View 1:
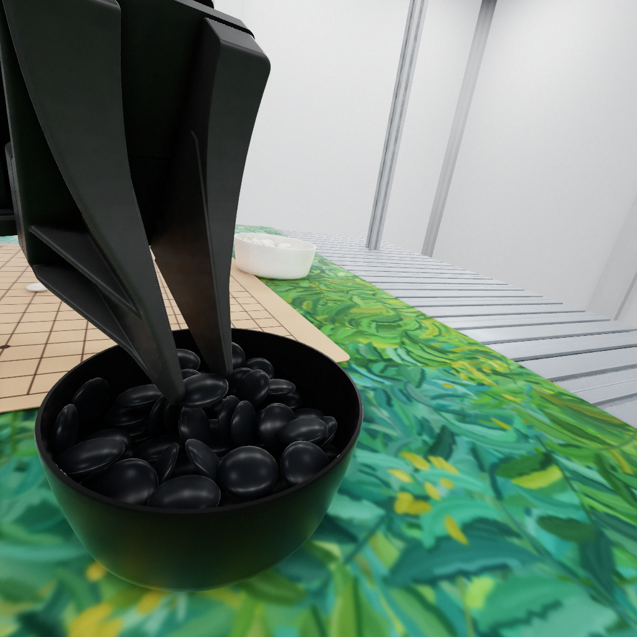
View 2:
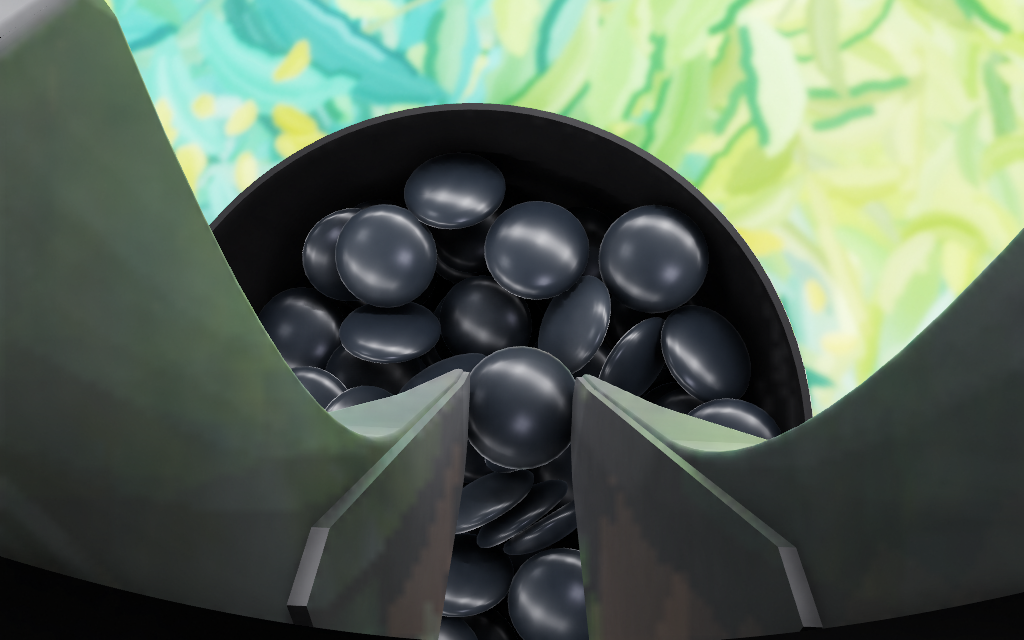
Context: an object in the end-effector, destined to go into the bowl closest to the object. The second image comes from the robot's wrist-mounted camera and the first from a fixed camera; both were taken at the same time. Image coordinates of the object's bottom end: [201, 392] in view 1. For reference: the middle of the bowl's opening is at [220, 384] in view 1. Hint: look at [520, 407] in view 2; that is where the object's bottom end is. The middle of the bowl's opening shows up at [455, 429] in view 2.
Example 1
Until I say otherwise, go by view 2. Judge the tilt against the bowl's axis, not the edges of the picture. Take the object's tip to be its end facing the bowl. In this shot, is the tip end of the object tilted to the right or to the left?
It's tilted to the left.
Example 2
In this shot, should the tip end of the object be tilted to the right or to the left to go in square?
It should be tilted to the right.
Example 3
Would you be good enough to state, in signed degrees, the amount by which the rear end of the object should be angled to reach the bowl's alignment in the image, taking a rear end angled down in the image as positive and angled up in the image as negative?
-3°
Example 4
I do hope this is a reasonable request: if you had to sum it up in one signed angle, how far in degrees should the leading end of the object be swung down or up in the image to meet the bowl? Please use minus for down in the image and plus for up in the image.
-3°
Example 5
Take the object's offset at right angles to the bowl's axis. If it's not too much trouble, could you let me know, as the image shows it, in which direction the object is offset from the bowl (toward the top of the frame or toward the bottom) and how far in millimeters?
Toward the top of the frame, 3.8 mm
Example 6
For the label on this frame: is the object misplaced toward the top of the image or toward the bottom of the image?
Top
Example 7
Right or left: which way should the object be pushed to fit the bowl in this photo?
It should be pushed to the left.
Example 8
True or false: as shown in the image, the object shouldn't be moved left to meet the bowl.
False
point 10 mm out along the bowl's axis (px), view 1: [221, 365]
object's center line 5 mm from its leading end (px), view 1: [199, 382]
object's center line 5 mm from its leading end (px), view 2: [522, 407]
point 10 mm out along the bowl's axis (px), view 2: [447, 427]
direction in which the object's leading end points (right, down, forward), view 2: [-0.06, 0.11, 0.99]
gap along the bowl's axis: 3.0 mm
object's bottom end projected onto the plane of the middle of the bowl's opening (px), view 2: [521, 408]
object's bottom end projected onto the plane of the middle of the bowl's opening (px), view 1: [201, 398]
